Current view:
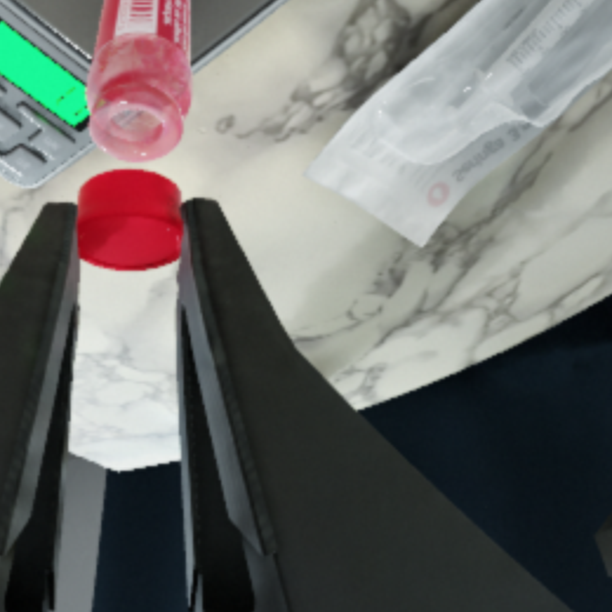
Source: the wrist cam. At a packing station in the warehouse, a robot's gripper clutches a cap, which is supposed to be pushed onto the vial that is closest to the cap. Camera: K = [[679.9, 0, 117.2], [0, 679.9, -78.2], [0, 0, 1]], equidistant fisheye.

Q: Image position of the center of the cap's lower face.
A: (129, 196)
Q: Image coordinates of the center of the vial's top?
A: (135, 132)
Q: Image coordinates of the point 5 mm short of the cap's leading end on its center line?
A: (129, 223)
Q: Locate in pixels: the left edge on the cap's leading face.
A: (77, 194)
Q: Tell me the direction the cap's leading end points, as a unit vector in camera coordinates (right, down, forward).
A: [0.02, -0.56, 0.83]
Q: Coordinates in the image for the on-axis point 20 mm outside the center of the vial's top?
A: (126, 226)
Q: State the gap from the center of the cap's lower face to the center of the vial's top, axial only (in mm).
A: 11
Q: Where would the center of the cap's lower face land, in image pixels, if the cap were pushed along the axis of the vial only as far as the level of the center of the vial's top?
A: (134, 145)
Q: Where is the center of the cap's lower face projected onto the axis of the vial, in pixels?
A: (130, 183)
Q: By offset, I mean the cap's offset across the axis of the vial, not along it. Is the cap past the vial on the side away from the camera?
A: Yes
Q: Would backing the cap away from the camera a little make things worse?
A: Yes
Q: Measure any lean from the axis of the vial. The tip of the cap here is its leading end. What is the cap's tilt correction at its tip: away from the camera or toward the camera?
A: The tip needs 8° away from the camera.
